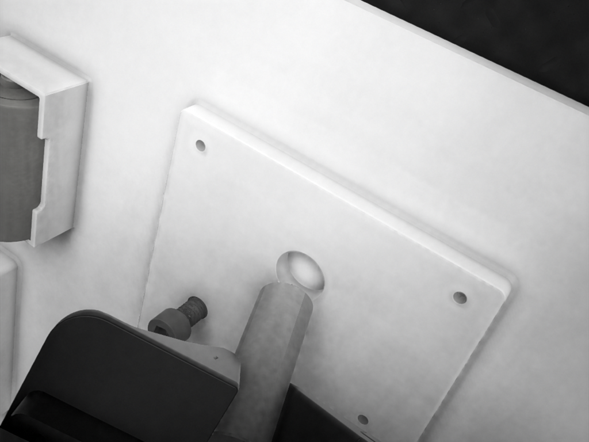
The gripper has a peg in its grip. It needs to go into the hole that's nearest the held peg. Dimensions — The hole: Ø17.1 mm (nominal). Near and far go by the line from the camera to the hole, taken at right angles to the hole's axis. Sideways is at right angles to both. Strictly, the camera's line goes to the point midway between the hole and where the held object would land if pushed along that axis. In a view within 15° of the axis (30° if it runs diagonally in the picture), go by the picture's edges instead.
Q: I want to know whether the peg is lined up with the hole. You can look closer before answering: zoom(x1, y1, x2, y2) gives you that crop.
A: zoom(70, 102, 410, 442)
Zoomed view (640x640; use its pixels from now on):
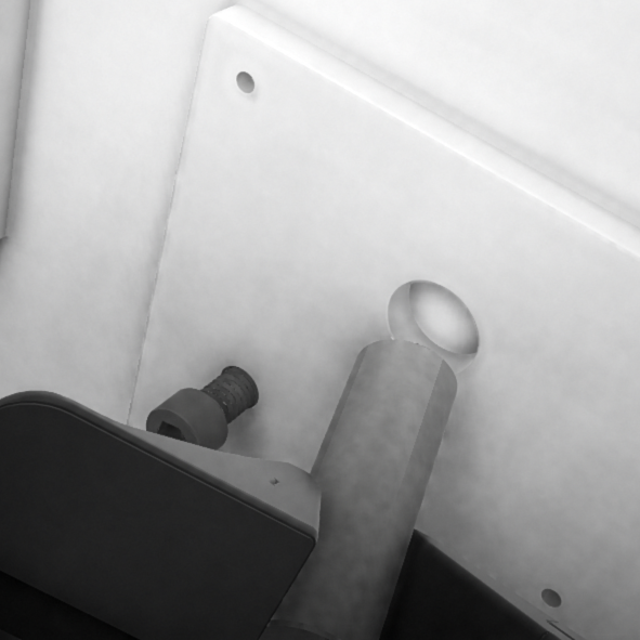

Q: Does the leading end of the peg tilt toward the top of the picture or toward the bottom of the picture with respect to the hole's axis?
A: up

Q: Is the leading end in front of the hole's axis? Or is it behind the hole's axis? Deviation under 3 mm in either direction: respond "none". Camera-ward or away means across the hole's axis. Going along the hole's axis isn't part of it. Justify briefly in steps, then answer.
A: Leading end at (406,375), hole at (431,328)
Gap along the axis ≈ 17.3 mm
Pushed straight in, it lands at (461,323)
Its miss has a component of 24.8 px toward the viewer
Scale that way ≈ 4.57 px/mm
Offset = 24.8 / 4.57 = 5.4 mm
=> in front

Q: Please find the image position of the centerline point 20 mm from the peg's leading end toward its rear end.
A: (369,477)

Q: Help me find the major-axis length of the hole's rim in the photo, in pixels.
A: 105

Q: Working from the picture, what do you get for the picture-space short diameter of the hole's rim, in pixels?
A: 77

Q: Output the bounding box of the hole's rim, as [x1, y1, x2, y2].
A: [387, 281, 477, 374]

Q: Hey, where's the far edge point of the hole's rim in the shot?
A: (403,354)

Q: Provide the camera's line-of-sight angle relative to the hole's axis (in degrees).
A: 42
